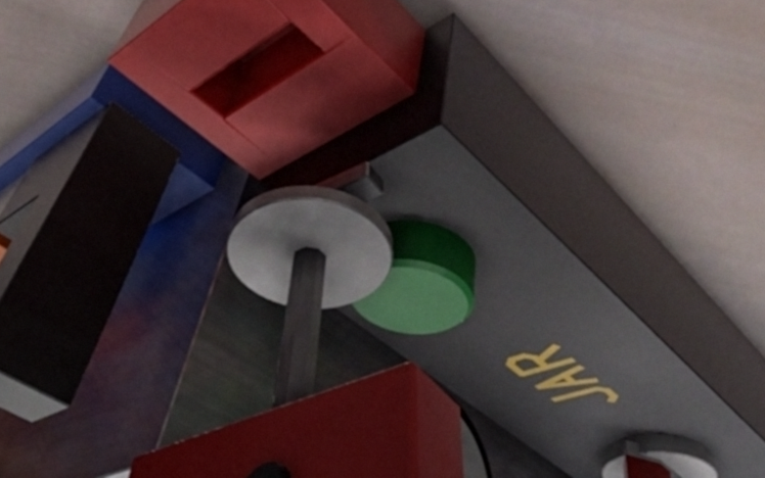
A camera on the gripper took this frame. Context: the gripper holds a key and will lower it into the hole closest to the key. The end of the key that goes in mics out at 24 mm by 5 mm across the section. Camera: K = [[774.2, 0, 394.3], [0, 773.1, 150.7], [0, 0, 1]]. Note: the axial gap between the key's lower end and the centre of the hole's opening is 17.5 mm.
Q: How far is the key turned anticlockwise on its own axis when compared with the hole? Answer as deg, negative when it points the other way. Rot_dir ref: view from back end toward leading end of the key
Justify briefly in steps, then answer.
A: Across its leading end, its midline runs from (263, 216) to (375, 164)
Matched to the hole, that would run from (269, 222) to (369, 158)
So it's rolled about 9° clockwise
Final answer: -9

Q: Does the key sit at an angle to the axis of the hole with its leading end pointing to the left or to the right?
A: Left

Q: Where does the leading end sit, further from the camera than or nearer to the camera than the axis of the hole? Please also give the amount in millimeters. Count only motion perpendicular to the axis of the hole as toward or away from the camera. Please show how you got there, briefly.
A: Leading end at (317, 191), hole at (254, 73)
Gap along the axis ≈ 17.5 mm
Pushed straight in, it lands at (335, 121)
Its miss has a component of 21.5 px further from the camera
Scale that way ≈ 3.94 px/mm
Offset = 21.5 / 3.94 = 5.5 mm
Final answer: Further, 5.5 mm

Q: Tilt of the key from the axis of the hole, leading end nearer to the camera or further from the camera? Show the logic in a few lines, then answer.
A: Leading end at (317, 191)
30 mm back along its center line: (300, 338)
If it were straight, that would be at (278, 346)
The difference has a component of 12.2 px nearer to the camera
At about 3.57 px/mm, that's 12.2 / 3.57 = 3.4 mm
Its back end leans asin(3.4 / 30) = 7° that way, so its leading end points further from the camera
Final answer: Further
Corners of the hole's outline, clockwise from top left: (191, 92), (290, 22), (322, 52), (222, 117)
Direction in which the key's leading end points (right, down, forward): [0.01, -0.65, 0.76]
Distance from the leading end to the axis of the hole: 17.5 mm
